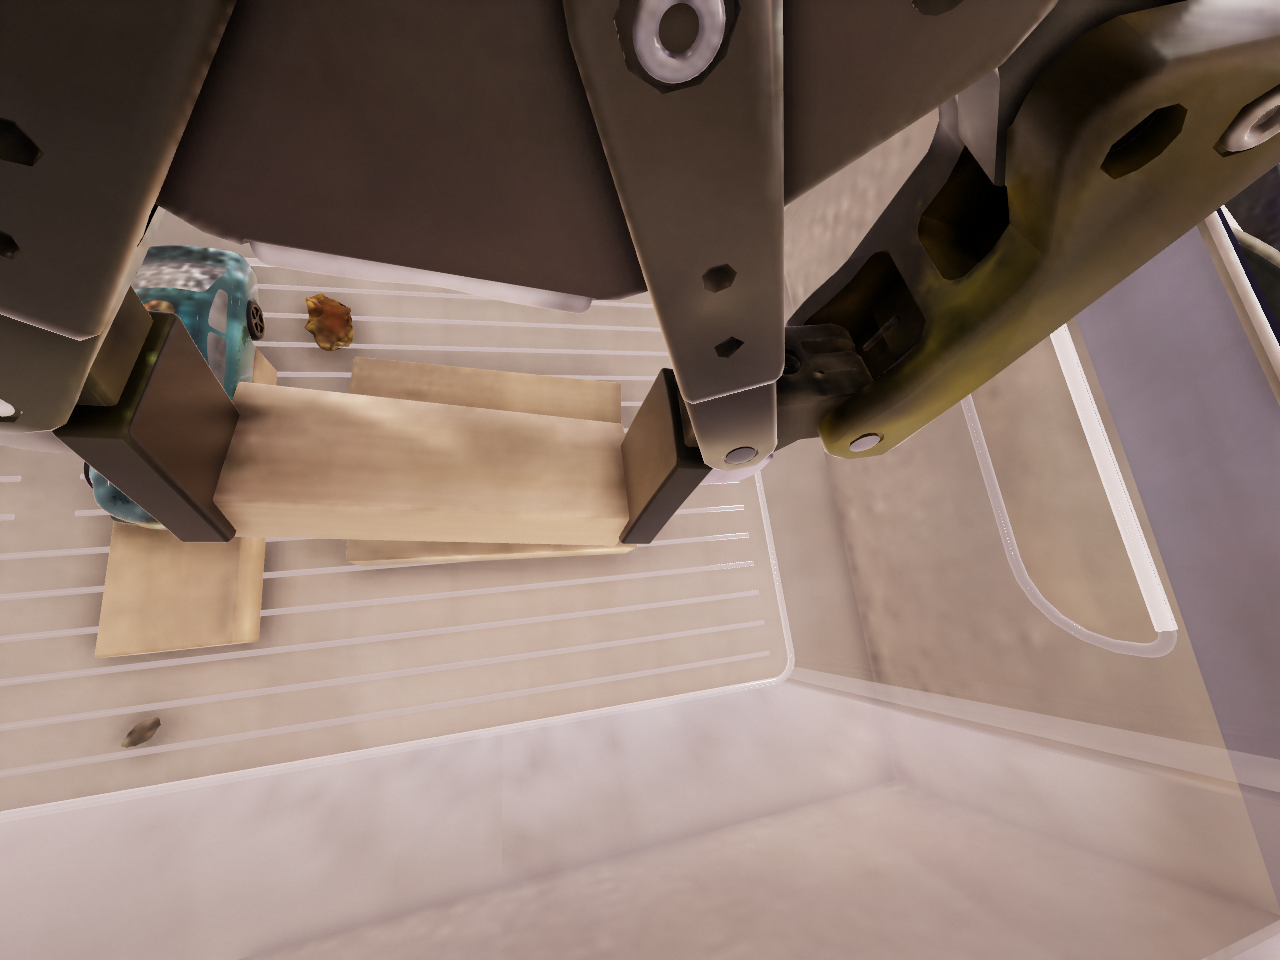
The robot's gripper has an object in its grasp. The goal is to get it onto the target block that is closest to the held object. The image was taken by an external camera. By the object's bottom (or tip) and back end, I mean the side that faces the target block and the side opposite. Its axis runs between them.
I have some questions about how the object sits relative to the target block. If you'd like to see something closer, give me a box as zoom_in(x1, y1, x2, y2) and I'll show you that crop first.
zoom_in(150, 180, 840, 870)
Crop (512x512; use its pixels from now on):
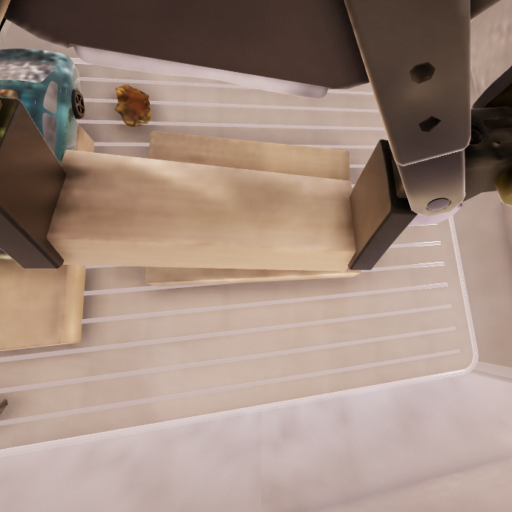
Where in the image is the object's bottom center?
(221, 230)
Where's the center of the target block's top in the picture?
(260, 244)
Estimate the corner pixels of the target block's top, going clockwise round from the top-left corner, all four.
(149, 210), (357, 211), (361, 275), (144, 284)
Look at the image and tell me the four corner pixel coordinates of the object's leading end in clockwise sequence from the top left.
(81, 182), (338, 205), (345, 272), (55, 265)
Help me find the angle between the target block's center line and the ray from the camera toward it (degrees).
12°
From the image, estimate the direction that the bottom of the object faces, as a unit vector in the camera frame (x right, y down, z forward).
[-0.33, 0.50, 0.80]
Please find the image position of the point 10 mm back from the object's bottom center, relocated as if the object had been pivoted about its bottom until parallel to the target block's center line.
(217, 221)
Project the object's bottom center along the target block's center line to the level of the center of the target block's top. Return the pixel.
(228, 246)
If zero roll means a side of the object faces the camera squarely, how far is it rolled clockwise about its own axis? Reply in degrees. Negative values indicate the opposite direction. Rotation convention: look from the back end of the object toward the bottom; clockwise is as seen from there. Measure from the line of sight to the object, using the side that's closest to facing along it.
1
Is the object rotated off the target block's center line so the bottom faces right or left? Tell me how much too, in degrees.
left, 5°
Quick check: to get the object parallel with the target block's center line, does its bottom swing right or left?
right
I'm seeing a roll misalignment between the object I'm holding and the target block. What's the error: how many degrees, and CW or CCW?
2° CW
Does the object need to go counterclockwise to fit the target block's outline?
Yes
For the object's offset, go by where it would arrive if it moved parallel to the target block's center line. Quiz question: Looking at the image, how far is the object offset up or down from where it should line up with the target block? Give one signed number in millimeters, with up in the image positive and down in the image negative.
-1.4 mm
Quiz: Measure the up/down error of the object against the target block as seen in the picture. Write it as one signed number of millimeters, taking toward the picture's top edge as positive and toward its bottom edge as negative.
-1.4 mm
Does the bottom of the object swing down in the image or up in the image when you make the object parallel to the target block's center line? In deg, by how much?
up, 16°
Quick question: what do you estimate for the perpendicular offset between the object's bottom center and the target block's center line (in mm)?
11.2 mm
